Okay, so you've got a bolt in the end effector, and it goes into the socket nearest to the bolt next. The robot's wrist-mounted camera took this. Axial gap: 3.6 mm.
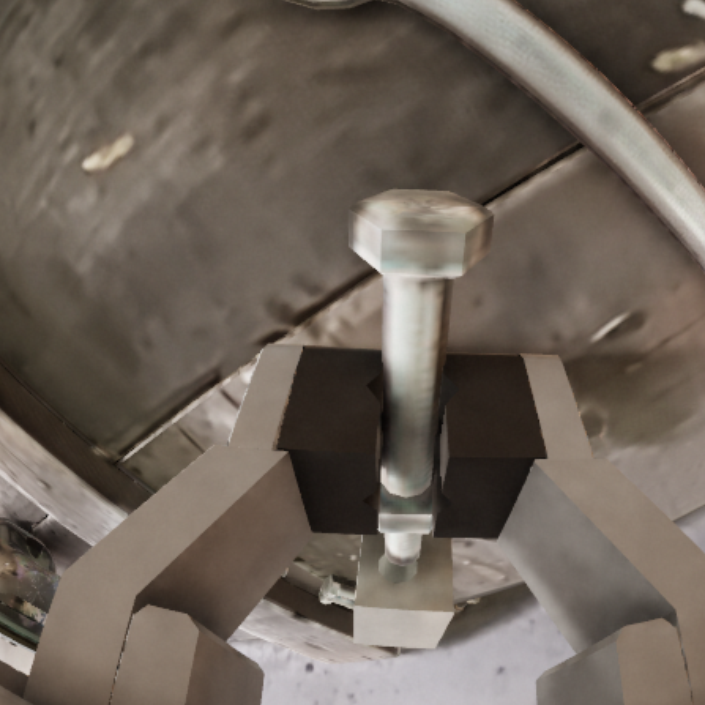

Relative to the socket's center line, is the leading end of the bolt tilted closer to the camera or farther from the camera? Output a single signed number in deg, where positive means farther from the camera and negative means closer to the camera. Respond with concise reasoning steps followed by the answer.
If it were straight, the bolt would be seen about 29° from end-on
It's seen about 29° from end-on
Its back end leans 29 - 29 = 0°
So: 0

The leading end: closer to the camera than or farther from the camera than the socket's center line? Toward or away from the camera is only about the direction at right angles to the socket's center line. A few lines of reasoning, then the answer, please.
Leading end at (402, 553), socket at (397, 566)
Gap along the axis ≈ 3.6 mm
Pushed straight in, it lands at (400, 562)
Its miss has a component of 4.2 px farther from the camera
Scale that way ≈ 4.56 px/mm
Offset = 4.2 / 4.56 = 0.9 mm
So: farther

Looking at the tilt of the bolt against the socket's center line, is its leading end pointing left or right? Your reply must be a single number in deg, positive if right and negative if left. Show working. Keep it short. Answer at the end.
Leading end at (402, 553)
50 mm back along its center line: (414, 309)
If it were straight, that would be at (443, 314)
The difference has a component of 30.4 px left
At about 9.48 px/mm, that's 30.4 / 9.48 = 3.2 mm
Its back end leans asin(3.2 / 50) = 4° that way, so its leading end points right
So: 4

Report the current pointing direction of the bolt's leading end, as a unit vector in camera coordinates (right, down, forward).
[-0.02, 0.83, 0.56]
